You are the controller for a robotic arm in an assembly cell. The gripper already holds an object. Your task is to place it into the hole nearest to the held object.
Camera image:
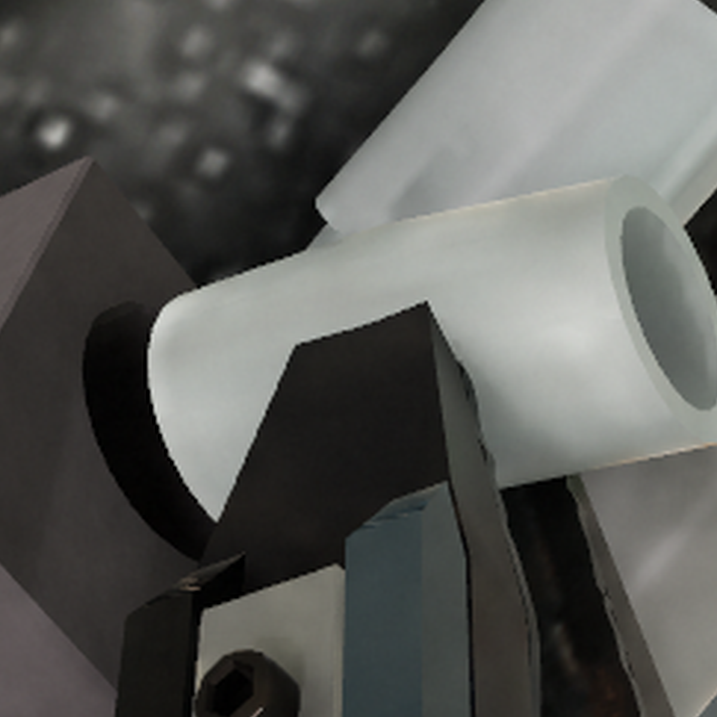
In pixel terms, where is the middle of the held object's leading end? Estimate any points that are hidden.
(233, 420)

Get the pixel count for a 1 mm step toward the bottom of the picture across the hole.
12.8

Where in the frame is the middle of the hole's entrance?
(178, 435)

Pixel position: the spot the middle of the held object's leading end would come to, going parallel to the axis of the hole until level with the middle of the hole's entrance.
(167, 444)

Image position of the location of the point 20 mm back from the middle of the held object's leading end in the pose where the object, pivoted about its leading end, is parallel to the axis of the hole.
(452, 341)

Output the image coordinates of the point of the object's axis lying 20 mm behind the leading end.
(457, 363)

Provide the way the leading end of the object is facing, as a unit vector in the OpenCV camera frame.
[-0.79, 0.28, 0.55]

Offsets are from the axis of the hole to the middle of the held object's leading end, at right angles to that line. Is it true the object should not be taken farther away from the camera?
No

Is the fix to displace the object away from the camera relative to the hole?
Yes

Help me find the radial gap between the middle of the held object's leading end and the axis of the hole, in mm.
1.9
